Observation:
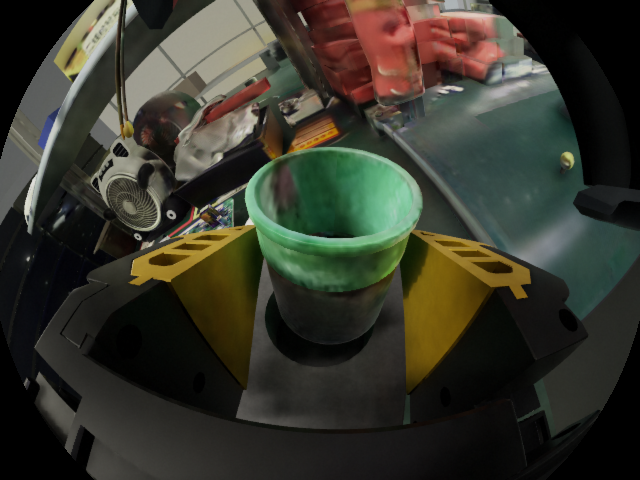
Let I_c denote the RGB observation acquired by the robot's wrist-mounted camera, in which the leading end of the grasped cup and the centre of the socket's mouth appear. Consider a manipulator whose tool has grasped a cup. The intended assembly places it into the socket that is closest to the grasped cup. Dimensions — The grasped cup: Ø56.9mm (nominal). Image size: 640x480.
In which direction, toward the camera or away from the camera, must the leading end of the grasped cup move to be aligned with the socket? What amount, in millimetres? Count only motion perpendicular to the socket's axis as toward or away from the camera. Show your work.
Leading end at (329, 295), socket at (320, 312)
Gap along the axis ≈ 1.2 mm
Pushed straight in, it lands at (329, 296)
Its miss has a component of 16.5 px away from the camera
Scale that way ≈ 1.63 px/mm
Offset = 16.5 / 1.63 = 10.1 mm
Answer: Toward, 10.1 mm
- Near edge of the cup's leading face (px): (328, 345)
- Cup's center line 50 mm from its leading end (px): (332, 228)
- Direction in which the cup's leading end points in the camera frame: [0.01, 0.69, 0.72]
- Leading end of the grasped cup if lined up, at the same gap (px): (320, 311)
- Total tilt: 0 degrees
